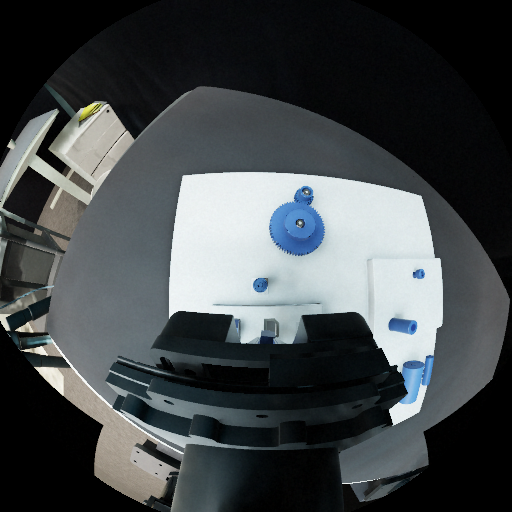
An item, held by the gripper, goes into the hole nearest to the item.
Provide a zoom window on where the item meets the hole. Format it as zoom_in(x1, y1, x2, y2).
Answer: zoom_in(210, 280, 310, 380)
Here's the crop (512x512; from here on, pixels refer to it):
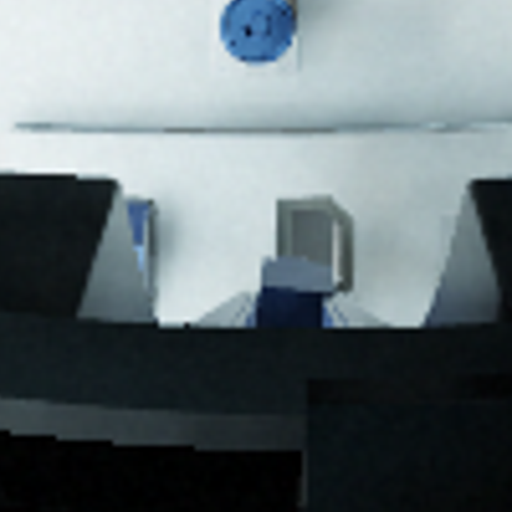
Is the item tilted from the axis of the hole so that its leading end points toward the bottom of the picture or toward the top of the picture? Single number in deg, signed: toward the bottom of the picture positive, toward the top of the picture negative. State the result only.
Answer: -4
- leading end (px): [290, 299]
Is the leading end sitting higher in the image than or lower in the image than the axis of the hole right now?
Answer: lower
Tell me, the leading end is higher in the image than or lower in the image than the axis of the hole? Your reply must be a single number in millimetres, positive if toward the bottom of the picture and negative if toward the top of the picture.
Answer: 6.0
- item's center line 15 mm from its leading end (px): [289, 325]
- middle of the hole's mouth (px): [314, 254]
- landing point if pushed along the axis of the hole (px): [286, 284]
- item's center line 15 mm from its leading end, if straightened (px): [296, 320]
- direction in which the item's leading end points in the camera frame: [0.06, 0.12, 0.99]
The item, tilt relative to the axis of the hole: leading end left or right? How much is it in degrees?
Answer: right, 4°
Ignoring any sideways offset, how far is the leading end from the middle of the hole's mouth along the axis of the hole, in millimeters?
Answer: Hard to tell from nearly end-on: roughly 0 to 20 mm. A look from the side would help.
